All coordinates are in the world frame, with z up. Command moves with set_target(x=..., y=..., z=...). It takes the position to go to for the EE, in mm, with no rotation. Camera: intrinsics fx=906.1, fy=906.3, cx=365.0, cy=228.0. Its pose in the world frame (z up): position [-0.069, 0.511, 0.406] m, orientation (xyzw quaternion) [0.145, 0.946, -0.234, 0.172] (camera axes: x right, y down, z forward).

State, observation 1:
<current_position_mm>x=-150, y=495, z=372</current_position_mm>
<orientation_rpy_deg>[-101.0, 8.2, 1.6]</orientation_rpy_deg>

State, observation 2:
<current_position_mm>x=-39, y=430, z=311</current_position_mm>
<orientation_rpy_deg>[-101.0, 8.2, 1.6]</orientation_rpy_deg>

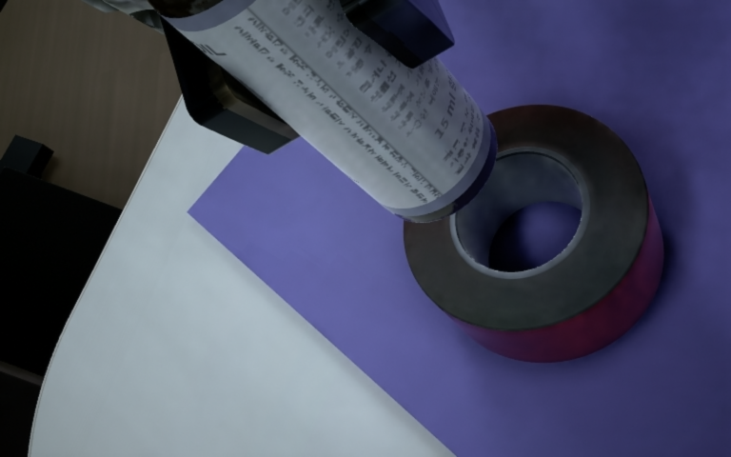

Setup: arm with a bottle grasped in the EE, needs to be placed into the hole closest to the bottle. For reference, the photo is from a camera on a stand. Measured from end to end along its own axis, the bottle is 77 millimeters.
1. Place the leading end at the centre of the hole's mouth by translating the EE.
set_target(x=-45, y=425, z=276)
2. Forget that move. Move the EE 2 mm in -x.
set_target(x=-41, y=430, z=311)
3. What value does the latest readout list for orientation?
[-101.0, 8.2, 1.6]
